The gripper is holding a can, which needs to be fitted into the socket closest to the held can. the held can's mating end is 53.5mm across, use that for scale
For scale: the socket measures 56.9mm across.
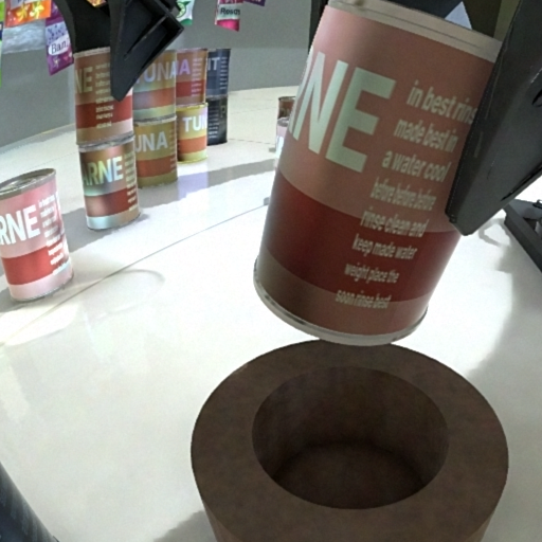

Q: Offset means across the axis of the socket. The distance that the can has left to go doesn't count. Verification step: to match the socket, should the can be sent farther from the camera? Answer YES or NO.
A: NO
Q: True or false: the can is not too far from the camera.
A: False
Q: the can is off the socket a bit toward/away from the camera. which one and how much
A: away, 30.8 mm
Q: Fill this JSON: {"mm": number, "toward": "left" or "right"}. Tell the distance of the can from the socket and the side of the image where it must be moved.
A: {"mm": 5.2, "toward": "right"}
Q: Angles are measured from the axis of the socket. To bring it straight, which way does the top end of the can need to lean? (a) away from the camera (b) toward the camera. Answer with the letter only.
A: a
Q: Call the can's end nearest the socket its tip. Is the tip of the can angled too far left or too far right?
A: Too far left
